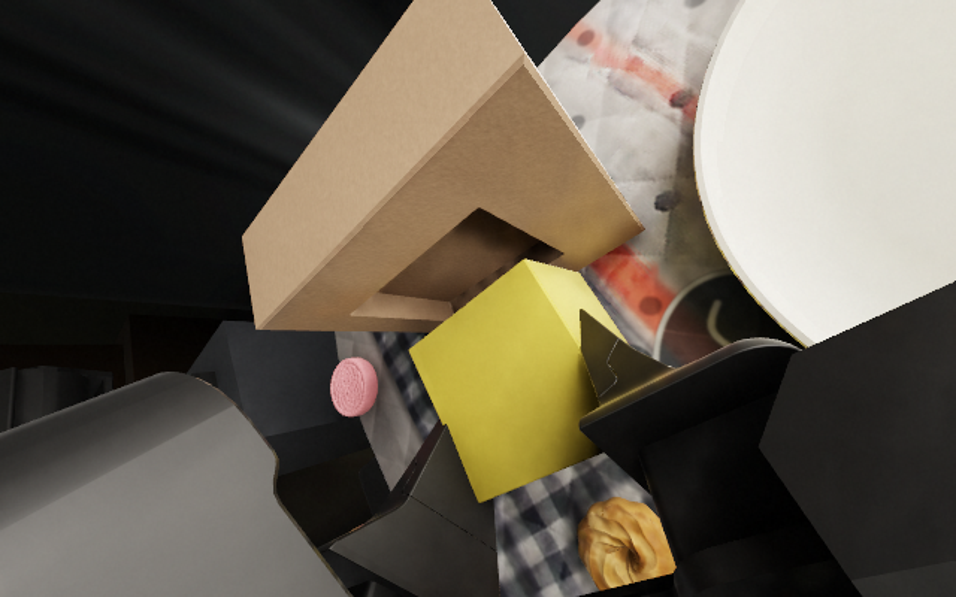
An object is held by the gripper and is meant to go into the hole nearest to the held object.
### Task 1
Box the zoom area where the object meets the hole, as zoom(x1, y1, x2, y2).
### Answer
zoom(180, 60, 650, 530)
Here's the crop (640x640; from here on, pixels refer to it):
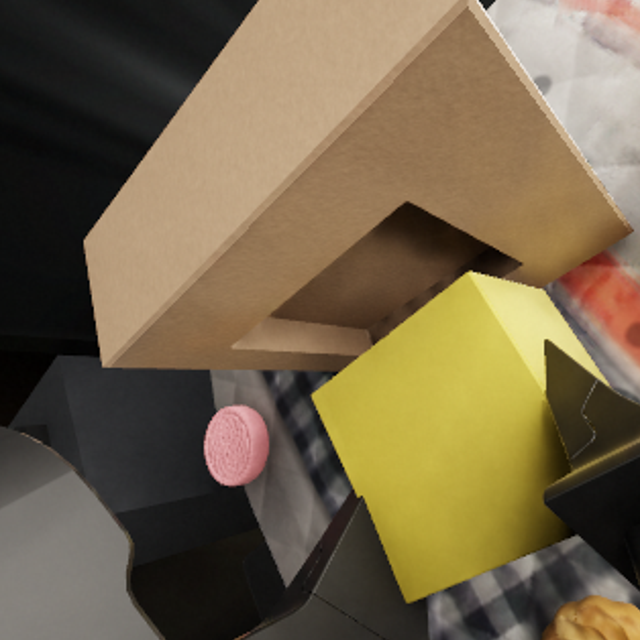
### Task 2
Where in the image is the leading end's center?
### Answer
[436, 337]
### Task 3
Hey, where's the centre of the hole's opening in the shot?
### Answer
[389, 302]
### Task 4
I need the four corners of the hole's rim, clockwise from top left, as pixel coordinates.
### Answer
[229, 348], [406, 200], [523, 263], [380, 356]
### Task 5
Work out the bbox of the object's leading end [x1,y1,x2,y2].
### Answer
[308, 269, 543, 395]
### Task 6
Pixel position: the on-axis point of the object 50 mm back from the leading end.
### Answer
[524, 489]
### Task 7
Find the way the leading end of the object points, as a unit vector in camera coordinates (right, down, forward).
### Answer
[-0.47, -0.83, 0.30]
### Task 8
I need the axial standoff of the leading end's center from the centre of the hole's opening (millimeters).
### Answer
7.6 mm
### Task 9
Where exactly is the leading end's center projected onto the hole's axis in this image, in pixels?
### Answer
[399, 326]
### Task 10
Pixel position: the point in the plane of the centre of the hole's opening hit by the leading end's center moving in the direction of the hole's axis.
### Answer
[426, 316]
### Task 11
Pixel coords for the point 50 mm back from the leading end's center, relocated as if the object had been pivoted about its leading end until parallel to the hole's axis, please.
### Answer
[507, 499]
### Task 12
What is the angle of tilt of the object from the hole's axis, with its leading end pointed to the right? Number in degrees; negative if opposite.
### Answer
-6.2
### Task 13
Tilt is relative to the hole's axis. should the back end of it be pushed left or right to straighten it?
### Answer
left
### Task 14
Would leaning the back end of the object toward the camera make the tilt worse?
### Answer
No
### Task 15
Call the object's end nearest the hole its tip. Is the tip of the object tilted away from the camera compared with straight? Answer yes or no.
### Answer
no
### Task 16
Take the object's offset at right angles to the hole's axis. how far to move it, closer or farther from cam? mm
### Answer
closer, 21.1 mm
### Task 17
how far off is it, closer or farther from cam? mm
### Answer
farther, 21.1 mm
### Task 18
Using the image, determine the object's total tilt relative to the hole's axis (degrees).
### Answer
6.9°
